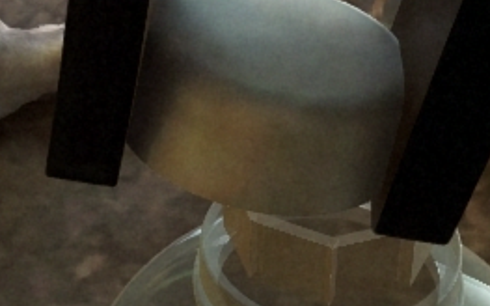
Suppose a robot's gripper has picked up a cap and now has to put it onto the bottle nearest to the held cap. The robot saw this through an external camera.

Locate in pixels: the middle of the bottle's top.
[334, 172]

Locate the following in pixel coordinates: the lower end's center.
[255, 135]

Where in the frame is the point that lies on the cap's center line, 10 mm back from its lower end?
[277, 43]

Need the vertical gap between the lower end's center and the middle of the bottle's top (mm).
6 mm

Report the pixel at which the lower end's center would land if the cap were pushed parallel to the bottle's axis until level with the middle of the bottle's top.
[254, 182]

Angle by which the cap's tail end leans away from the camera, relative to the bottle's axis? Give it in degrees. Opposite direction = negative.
9

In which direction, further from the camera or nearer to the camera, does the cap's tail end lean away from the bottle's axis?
Further

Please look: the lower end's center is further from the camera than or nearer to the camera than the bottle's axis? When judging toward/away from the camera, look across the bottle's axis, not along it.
Nearer

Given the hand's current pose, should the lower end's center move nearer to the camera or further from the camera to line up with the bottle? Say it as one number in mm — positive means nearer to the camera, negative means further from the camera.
-2

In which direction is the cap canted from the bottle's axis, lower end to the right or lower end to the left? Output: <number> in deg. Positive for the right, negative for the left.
-10

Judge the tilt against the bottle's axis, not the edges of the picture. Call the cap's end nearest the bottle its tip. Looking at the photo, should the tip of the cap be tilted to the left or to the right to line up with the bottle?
To the right.
